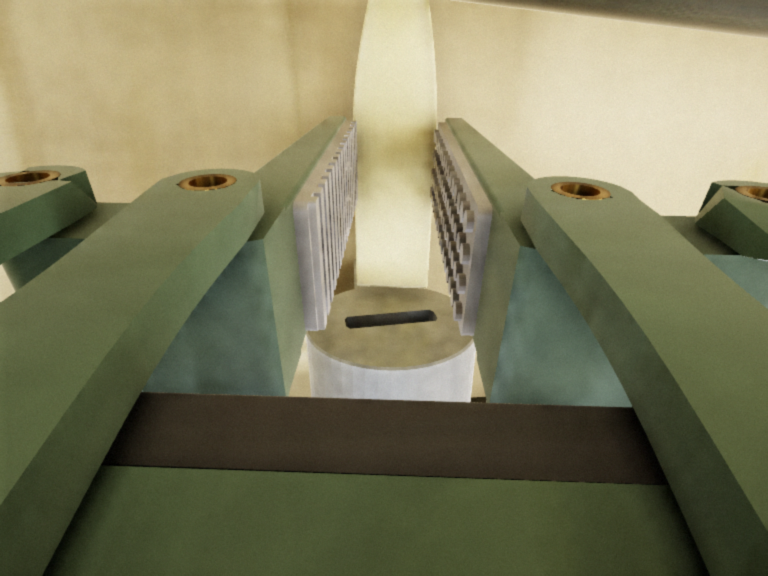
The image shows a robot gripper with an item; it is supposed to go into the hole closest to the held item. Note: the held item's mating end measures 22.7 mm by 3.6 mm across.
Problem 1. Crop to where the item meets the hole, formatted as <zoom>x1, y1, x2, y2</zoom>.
<zoom>170, 0, 540, 370</zoom>
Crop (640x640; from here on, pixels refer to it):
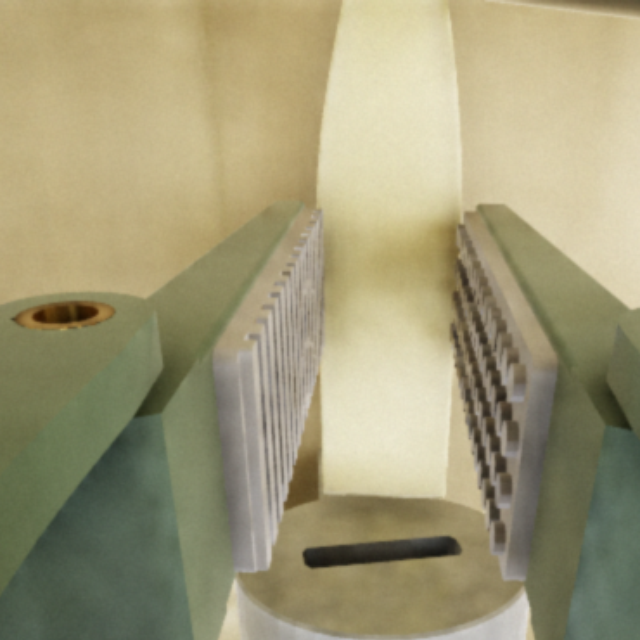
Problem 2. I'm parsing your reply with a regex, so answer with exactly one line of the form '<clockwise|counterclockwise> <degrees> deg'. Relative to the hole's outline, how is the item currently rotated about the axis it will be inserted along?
clockwise 13 deg
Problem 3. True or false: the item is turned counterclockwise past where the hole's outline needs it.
False
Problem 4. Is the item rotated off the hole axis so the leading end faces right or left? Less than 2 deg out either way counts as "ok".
ok
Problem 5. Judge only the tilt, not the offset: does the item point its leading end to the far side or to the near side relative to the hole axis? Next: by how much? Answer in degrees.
2 deg to the near side
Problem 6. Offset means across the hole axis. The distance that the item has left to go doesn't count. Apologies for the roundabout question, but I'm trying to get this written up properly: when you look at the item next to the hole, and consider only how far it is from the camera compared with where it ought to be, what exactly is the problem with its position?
It's too far from the camera
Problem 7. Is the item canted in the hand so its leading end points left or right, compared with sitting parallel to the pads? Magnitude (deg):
0 deg
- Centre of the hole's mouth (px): [382, 551]
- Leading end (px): [384, 495]
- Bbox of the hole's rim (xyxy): [301, 535, 465, 569]
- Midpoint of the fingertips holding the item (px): [388, 283]
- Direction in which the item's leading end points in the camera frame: [-0.01, 0.93, 0.37]
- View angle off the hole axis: 62 deg
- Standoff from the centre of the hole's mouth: 2.2 mm
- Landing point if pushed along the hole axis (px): [384, 505]
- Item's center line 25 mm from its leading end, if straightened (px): [385, 361]
